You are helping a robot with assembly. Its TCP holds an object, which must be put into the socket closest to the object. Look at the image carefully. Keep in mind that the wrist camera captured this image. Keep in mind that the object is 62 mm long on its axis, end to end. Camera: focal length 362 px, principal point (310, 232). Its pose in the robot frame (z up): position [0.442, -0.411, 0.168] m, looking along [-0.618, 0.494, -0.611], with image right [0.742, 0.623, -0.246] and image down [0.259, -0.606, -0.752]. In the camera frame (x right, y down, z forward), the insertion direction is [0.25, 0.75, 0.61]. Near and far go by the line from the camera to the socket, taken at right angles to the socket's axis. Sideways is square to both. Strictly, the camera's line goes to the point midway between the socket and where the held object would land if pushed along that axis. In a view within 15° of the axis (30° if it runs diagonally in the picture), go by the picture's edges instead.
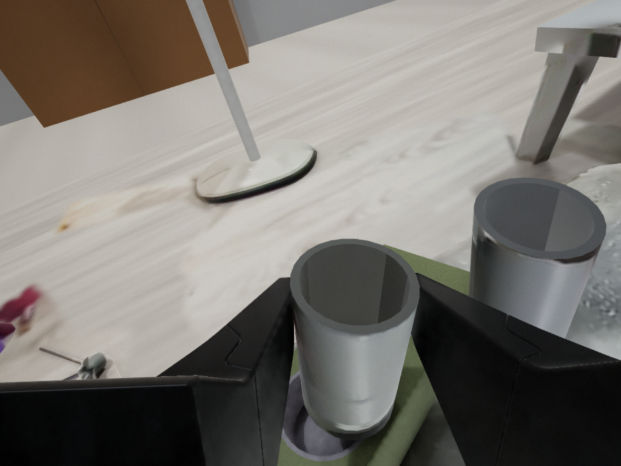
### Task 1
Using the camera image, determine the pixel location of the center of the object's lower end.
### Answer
(347, 392)
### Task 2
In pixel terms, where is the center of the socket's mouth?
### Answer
(323, 406)
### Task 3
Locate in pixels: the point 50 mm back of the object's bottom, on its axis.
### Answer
(351, 309)
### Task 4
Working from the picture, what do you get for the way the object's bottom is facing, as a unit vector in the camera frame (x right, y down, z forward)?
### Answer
[0.04, 0.76, 0.65]
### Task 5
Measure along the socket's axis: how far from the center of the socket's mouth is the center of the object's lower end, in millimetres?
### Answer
8.1 mm
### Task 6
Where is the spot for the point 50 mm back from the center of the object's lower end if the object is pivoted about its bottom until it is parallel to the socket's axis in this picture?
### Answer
(315, 309)
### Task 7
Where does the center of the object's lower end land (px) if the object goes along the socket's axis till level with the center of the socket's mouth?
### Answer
(351, 402)
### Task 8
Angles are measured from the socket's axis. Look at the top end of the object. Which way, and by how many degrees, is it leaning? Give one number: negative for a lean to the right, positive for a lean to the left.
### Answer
-11°
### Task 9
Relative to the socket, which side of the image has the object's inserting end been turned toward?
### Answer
Left
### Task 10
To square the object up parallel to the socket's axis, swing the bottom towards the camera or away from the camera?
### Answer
towards
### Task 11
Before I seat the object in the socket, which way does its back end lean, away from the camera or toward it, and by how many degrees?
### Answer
Toward the camera, by 5 degrees.
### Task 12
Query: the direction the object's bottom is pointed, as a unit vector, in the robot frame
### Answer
[-0.17, -0.12, -0.98]
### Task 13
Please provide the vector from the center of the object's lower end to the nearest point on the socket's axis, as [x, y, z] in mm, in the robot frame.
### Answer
[-8.4, -7.4, 0.0]
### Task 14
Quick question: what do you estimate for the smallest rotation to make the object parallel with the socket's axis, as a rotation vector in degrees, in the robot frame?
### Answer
[7, -10, 0]
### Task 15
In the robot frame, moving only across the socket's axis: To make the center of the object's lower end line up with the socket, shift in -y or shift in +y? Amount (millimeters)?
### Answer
-y, 7.4 mm
